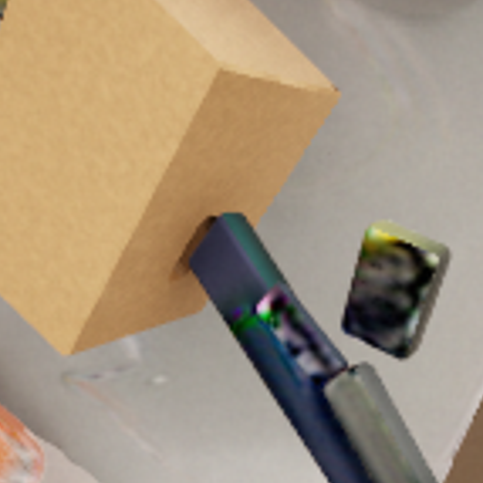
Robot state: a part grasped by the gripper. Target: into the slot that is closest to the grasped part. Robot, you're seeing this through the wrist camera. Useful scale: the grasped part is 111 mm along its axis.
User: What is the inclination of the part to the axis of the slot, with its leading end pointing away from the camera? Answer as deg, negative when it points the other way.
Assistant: +3

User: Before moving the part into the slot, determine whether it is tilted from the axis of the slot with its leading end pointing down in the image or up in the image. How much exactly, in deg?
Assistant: Up, 13 degrees

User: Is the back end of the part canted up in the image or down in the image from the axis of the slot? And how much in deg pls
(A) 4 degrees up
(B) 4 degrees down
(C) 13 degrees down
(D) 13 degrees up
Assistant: C

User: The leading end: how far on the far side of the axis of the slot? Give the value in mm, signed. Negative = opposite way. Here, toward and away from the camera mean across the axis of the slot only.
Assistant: -5.1

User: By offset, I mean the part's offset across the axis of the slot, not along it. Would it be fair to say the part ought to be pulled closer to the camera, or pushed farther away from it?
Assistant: pushed

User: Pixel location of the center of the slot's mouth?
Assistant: (195, 248)

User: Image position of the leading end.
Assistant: (212, 234)

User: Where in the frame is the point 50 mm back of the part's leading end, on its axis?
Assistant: (365, 477)

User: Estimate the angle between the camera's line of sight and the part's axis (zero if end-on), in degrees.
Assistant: 65 degrees

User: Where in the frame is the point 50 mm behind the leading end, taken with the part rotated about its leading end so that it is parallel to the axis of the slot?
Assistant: (417, 435)

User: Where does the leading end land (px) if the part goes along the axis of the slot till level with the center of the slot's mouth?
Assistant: (201, 224)

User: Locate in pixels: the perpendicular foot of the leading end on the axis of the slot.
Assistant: (204, 258)
